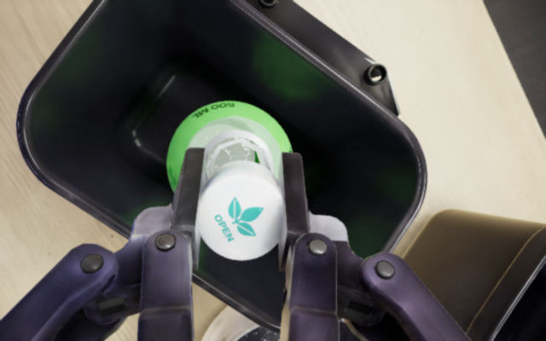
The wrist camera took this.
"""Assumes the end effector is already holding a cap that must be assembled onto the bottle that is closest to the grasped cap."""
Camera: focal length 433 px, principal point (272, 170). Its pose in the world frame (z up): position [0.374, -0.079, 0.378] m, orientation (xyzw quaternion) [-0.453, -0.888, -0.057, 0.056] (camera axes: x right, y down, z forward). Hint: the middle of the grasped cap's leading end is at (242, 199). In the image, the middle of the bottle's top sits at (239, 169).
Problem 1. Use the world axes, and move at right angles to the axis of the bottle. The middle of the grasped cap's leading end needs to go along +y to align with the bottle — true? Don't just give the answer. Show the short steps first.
Move right ≈ -0.2 mm, along [-0.59, 0.81, 0.00]
Move down in the image ≈ -10.6 mm, along [0.81, 0.59, 0.00]
y: -0.2 × 0.81 + -10.6 × 0.59 = -6.4 mm
So: no
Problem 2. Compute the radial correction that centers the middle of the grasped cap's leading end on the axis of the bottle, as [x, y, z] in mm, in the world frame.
[-8.4, -6.5, 0.0]
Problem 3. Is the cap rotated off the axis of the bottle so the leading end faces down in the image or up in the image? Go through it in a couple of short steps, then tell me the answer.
Leading end at (242, 199)
20 mm back along its center line: (242, 218)
If it were straight, that would be at (247, 207)
The difference has a component of 11.1 px down in the image
At about 3.1 px/mm, that's 11.1 / 3.1 = 3.6 mm
Its rear end leans asin(3.6 / 20) = 10° that way, so its leading end points up in the image
So: up
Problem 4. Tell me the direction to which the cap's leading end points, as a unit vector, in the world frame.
[-0.19, -0.04, -0.98]
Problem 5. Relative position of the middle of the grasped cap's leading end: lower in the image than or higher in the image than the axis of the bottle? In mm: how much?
10.6 mm lower
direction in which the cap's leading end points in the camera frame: [-0.07, -0.23, 0.97]
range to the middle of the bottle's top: 16.7 cm
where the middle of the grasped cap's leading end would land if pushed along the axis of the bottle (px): (240, 197)
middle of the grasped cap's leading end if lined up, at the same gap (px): (241, 170)
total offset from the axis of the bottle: 10.6 mm
